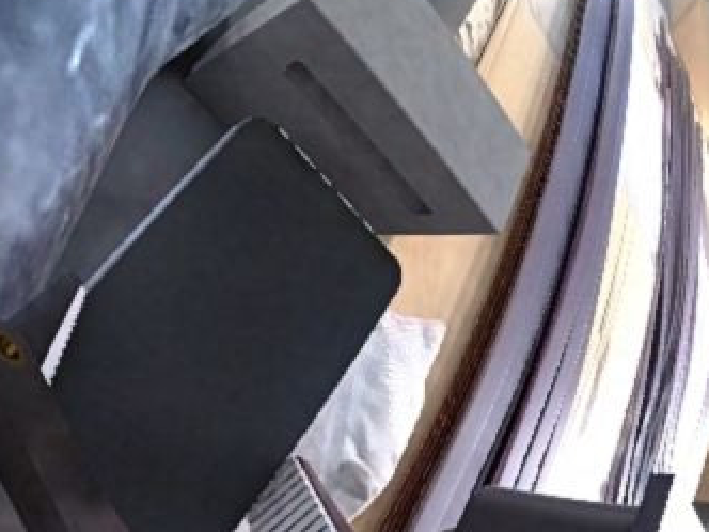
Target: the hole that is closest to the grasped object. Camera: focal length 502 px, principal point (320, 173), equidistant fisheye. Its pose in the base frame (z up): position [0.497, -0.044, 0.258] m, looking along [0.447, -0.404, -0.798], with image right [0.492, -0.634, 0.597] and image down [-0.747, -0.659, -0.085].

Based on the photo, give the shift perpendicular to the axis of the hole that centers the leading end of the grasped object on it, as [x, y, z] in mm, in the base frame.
[0.0, -1.4, -4.1]
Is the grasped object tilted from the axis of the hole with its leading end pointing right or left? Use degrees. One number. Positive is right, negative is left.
5
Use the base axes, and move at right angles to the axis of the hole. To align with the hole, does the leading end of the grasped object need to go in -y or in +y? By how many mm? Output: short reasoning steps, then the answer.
Move right ≈ -0.8 mm, along [0.00, -0.87, 0.50]
Move away from the camera ≈ 4.3 mm, along [0.00, -0.50, -0.87]
y: -0.8 × -0.87 + 4.3 × -0.5 = -1.5 mm
So: -y, 1.5 mm
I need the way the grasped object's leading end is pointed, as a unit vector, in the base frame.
[0.99, -0.11, -0.02]
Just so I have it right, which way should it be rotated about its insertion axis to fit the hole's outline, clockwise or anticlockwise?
Clockwise
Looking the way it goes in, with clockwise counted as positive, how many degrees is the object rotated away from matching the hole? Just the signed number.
-7
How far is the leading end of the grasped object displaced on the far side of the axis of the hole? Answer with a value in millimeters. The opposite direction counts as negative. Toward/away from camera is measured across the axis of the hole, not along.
-4.3
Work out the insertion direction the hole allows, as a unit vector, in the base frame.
[1.00, 0.00, 0.00]
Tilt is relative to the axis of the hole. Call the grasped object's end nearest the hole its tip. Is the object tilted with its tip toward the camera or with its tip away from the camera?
It's tilted 4° with its tip away from the camera.
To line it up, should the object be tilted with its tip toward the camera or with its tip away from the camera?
Tilt it 4° with its tip toward the camera.
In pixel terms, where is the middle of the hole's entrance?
(362, 145)
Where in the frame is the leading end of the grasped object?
(334, 196)
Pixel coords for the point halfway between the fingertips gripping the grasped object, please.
(168, 397)
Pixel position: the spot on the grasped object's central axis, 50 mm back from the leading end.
(237, 321)
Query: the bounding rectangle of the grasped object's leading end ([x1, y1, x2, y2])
[256, 113, 405, 265]
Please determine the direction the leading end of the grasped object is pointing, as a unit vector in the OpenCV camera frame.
[0.54, -0.67, 0.51]
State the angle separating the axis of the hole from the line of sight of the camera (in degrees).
58 deg
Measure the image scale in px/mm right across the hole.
2.9
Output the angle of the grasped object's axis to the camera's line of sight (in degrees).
61 deg
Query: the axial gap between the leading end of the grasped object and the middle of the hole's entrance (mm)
24.0 mm
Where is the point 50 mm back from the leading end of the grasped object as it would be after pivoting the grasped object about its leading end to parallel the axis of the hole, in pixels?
(248, 331)
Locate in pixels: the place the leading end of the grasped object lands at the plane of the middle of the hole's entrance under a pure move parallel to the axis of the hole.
(368, 141)
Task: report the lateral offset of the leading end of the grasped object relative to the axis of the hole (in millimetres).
4.4 mm
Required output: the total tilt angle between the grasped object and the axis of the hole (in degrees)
6 deg
